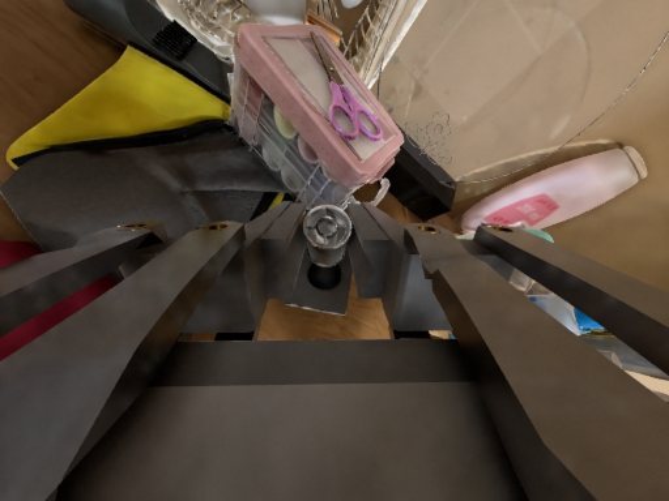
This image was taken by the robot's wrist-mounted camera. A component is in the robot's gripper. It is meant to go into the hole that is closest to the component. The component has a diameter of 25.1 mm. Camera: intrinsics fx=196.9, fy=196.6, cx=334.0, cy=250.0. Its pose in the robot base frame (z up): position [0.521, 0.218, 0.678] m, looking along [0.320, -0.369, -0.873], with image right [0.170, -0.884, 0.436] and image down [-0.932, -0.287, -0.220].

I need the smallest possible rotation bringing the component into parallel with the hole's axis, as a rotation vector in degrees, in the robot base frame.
[0, -1, 0]
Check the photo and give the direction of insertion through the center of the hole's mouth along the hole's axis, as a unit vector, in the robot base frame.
[0.00, -0.40, -0.92]
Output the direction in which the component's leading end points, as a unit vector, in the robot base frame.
[-0.01, -0.40, -0.92]
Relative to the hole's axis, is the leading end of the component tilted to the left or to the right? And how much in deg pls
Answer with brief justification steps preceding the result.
Leading end at (326, 248)
30 mm back along its center line: (327, 228)
If it were straight, that would be at (326, 229)
The difference has a component of 0.3 px to the right
At about 1.98 px/mm, that's 0.3 / 1.98 = 0.2 mm
Its back end leans asin(0.2 / 30) = 0° that way
Answer: 0 degrees
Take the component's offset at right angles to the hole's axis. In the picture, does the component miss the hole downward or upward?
It misses upward in the picture.
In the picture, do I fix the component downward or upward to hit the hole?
Fix it downward in the picture.
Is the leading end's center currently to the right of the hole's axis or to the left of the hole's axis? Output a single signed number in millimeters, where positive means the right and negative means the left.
0.8
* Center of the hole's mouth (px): (324, 271)
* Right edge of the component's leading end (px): (345, 248)
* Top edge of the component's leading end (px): (326, 230)
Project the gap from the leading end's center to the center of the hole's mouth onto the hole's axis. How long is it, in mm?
Hard to tell from nearly end-on: about 10 to 25 mm. A look from the side would settle it.
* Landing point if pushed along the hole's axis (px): (326, 255)
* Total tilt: 1 degree
